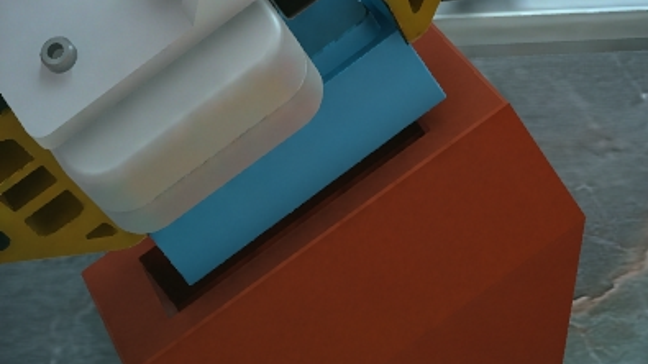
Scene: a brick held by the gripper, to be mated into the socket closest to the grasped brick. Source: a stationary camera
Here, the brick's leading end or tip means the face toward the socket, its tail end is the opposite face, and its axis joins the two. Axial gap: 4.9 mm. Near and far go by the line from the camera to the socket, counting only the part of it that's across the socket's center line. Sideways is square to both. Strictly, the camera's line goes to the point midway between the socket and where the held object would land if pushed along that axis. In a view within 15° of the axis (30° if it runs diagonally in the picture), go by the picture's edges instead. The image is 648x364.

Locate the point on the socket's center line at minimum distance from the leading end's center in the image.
(268, 178)
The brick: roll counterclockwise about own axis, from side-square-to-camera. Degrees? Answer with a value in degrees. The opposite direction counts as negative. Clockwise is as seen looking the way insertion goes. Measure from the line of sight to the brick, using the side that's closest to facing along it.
0
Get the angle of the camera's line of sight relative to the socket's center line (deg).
65
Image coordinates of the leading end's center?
(295, 159)
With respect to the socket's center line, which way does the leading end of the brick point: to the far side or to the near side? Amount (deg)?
5° to the far side
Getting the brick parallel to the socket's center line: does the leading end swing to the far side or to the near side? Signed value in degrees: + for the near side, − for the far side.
5
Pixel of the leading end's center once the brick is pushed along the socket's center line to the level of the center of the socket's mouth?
(308, 177)
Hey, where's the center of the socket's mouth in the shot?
(280, 195)
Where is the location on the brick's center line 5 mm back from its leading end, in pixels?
(283, 142)
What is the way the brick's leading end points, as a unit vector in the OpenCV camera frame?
[0.49, 0.68, 0.54]
